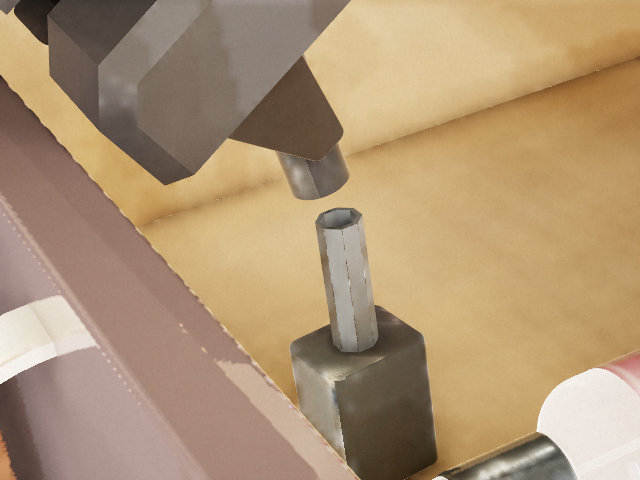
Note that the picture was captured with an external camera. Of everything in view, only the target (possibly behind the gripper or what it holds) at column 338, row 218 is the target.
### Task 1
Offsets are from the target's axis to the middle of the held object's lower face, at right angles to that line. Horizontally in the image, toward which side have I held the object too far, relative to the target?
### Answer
The left.
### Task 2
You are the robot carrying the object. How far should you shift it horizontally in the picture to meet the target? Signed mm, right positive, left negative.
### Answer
+3.6 mm
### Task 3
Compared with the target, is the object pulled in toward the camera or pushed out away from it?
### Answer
Pushed out
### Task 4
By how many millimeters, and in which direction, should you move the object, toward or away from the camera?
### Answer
9.3 mm toward the camera
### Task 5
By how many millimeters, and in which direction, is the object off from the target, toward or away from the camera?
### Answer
9.3 mm away from the camera
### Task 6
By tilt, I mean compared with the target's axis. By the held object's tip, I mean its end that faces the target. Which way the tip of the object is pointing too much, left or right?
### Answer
It points too much to the right.
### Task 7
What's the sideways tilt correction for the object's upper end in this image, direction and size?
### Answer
Right, 11°
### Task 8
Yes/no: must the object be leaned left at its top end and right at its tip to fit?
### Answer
no
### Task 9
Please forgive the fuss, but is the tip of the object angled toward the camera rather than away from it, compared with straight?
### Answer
No
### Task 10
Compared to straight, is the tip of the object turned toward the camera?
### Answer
No
